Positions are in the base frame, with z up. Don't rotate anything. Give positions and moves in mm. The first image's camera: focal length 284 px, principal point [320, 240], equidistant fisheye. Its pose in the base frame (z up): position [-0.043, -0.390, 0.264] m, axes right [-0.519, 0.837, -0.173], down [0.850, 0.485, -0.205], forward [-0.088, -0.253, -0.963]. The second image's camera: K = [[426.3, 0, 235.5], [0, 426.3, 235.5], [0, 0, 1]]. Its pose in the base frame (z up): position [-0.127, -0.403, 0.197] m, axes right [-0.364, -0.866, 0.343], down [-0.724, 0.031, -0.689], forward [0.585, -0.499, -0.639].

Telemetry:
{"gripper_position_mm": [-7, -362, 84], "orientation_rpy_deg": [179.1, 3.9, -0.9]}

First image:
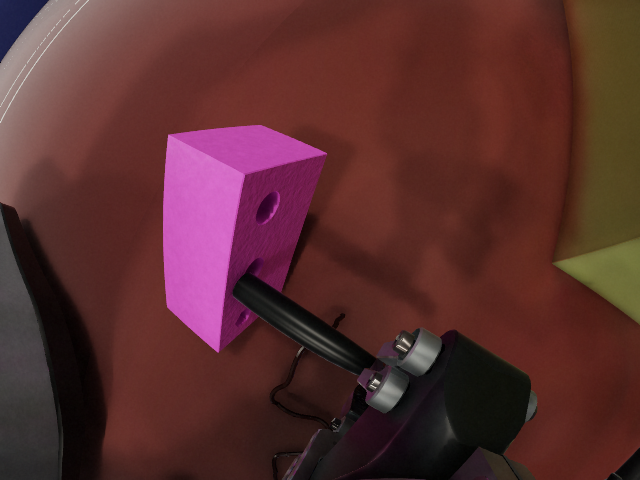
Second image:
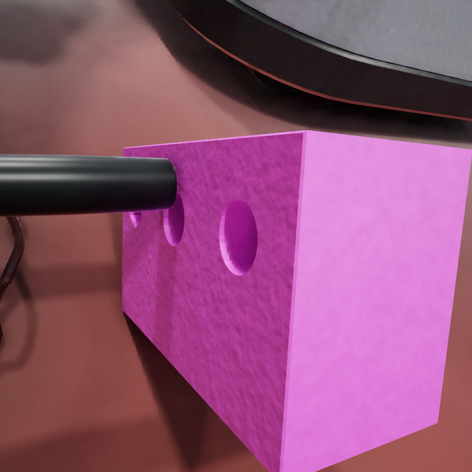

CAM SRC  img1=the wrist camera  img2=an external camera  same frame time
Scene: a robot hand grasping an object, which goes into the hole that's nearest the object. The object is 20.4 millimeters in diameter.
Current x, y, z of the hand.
[-7, -362, 84]
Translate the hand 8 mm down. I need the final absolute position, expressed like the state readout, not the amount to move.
[-7, -362, 76]
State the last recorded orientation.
[179.1, 3.9, -0.9]
